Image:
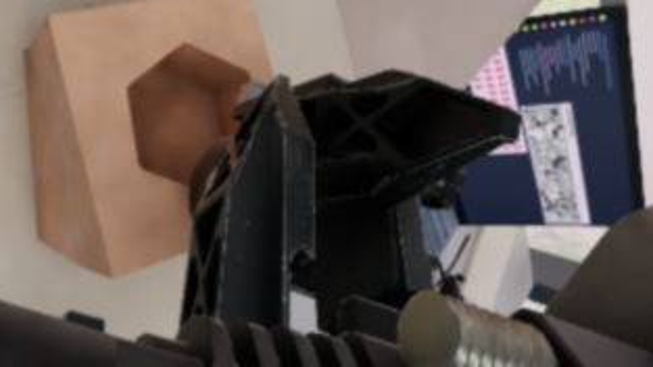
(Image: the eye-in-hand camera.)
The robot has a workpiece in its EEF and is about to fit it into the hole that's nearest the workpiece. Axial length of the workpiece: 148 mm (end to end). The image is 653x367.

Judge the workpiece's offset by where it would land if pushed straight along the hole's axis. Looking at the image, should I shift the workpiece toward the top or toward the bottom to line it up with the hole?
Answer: Shift it toward the top of the image.
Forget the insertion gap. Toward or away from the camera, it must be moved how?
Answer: Toward the camera
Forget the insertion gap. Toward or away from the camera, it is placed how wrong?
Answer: Too far away from the camera
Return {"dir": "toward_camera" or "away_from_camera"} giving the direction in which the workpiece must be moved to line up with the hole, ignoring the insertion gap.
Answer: {"dir": "toward_camera"}
